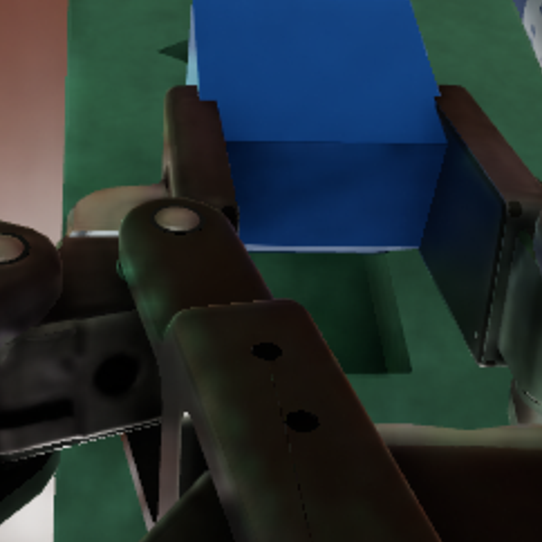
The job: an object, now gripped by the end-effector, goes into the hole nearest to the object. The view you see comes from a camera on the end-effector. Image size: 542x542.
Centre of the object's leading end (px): (295, 188)
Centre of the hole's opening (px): (280, 279)
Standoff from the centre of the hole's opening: 26 mm
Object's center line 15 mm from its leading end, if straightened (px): (306, 116)
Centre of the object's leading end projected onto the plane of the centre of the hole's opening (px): (279, 297)

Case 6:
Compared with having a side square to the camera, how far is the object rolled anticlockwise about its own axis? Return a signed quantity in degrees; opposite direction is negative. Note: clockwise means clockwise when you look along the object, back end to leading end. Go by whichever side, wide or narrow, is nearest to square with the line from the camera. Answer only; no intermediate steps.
12

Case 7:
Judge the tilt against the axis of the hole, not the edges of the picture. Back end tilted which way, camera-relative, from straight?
Away from the camera.

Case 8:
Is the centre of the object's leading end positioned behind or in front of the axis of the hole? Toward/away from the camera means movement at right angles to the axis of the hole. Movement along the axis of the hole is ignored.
In front

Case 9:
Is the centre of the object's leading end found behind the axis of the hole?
No
